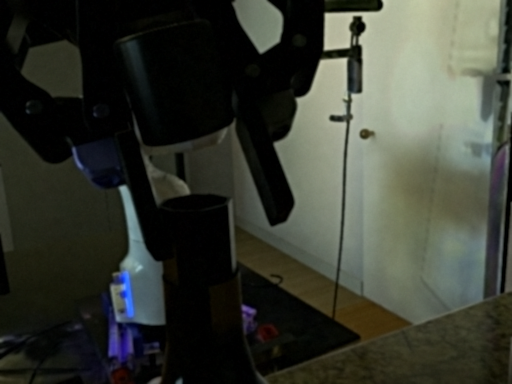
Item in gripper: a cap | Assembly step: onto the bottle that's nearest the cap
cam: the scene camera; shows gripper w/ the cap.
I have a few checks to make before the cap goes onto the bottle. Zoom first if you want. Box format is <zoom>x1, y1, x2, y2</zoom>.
<zoom>30, 0, 280, 250</zoom>
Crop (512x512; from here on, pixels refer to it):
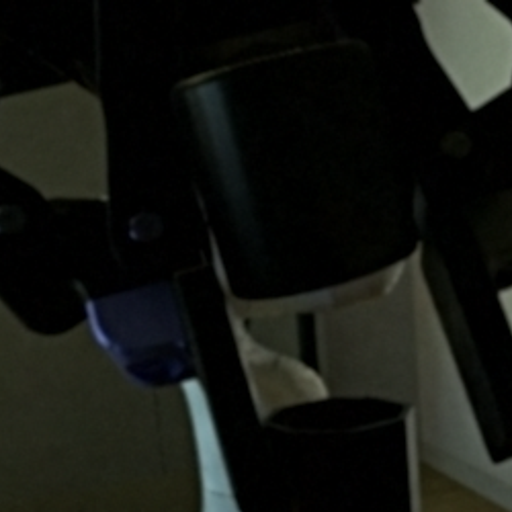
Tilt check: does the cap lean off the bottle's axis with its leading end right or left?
Right
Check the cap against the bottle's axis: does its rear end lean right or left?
Left
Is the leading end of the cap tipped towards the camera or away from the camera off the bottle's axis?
Away
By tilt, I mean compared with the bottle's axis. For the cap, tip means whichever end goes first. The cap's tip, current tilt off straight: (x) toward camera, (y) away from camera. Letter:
y
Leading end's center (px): (327, 273)
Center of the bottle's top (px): (338, 413)
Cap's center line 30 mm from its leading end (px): (273, 82)
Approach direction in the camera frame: [0.05, 0.97, 0.22]
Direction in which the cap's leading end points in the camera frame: [0.23, 0.93, 0.30]
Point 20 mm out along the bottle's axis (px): (329, 292)
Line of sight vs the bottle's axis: 77°
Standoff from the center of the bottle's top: 23.1 mm
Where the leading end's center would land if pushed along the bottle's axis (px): (338, 413)
